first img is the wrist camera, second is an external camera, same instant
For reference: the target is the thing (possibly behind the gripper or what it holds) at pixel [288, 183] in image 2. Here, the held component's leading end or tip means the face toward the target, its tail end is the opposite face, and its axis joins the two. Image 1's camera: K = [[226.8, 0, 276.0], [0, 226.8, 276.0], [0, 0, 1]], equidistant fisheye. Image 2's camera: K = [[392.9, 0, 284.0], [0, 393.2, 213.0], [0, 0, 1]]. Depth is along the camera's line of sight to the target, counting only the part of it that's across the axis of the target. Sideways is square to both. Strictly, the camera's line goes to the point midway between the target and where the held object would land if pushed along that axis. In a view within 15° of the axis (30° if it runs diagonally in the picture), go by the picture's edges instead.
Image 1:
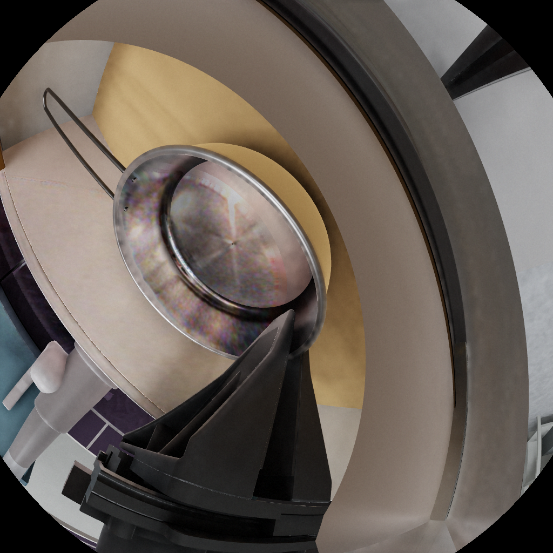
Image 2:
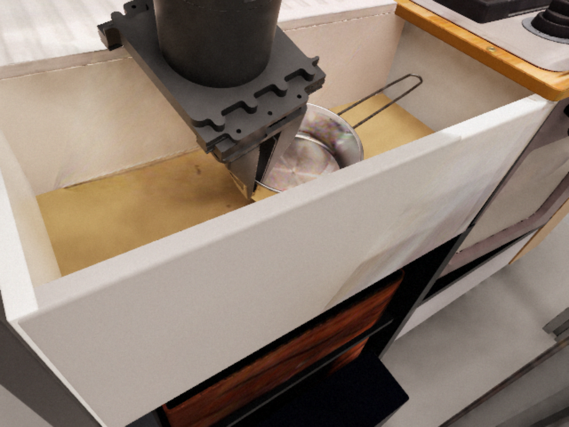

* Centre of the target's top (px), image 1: x=250, y=235
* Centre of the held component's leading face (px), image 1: x=233, y=243
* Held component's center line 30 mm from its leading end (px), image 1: x=194, y=281
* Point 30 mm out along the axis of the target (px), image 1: x=211, y=268
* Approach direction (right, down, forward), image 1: [0.47, -0.57, 0.67]
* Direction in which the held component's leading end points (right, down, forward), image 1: [0.37, -0.58, 0.73]
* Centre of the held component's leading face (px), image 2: x=292, y=171
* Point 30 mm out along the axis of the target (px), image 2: x=292, y=155
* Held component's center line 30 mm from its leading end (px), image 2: x=297, y=144
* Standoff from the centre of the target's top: 11.9 mm
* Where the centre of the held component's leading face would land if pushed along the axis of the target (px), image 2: x=290, y=182
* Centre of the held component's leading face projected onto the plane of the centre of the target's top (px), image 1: x=247, y=231
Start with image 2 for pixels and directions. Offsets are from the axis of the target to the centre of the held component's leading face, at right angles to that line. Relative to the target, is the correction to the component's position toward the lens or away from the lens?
Toward the lens
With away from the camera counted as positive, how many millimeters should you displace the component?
-1.8 mm
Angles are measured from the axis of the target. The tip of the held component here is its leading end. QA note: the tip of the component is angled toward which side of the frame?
Left
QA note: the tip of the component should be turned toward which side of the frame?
Right
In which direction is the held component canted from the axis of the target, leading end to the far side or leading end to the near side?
Far side
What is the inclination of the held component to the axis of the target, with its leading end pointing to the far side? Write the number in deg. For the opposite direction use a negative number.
6
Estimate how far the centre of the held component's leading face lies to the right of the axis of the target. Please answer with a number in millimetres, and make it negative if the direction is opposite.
1.6
